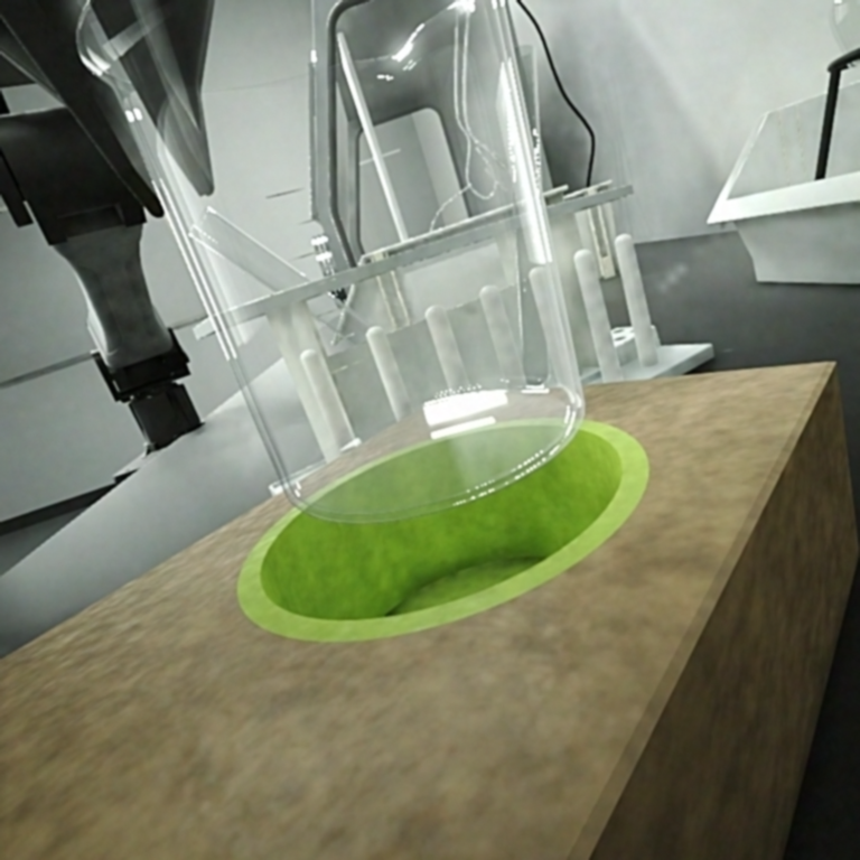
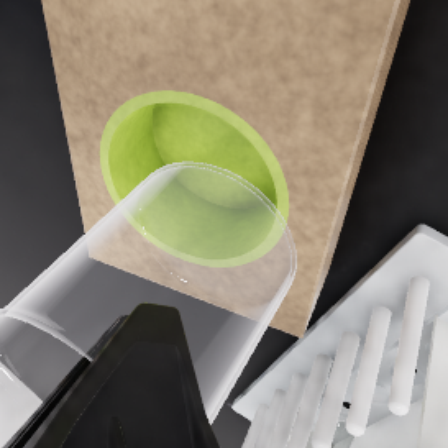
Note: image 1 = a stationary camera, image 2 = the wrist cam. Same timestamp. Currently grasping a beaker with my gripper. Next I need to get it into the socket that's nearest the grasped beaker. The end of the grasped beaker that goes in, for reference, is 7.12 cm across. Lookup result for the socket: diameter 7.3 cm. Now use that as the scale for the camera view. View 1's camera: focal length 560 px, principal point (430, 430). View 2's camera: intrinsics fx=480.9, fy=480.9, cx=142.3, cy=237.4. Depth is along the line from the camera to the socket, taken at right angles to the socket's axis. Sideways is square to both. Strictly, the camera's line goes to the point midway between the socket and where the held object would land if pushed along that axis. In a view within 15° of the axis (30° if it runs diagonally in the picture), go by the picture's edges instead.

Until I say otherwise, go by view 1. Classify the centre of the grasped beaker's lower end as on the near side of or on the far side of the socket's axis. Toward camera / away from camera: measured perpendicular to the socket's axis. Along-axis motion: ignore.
Far side

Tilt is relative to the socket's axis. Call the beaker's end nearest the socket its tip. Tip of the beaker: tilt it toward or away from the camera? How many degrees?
Toward, 4°

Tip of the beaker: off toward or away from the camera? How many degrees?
Away, 4°

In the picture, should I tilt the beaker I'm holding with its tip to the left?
No

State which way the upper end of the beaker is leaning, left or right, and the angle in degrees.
Right, 2 degrees
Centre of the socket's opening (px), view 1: (435, 498)
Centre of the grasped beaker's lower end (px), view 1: (434, 445)
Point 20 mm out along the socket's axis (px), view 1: (403, 407)
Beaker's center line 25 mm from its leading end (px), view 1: (403, 345)
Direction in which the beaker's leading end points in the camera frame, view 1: [0.28, 0.90, 0.34]
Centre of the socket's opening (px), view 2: (186, 189)
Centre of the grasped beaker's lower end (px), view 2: (212, 236)
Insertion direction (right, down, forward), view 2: [0.49, -0.61, 0.62]
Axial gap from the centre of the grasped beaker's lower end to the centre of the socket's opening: 3.9 mm
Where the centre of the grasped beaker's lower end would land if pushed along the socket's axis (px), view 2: (216, 230)
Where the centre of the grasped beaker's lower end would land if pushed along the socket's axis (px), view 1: (439, 460)

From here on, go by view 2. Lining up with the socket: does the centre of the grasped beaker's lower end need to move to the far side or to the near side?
Near side

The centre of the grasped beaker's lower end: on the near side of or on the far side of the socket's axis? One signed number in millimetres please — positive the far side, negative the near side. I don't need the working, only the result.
9.4
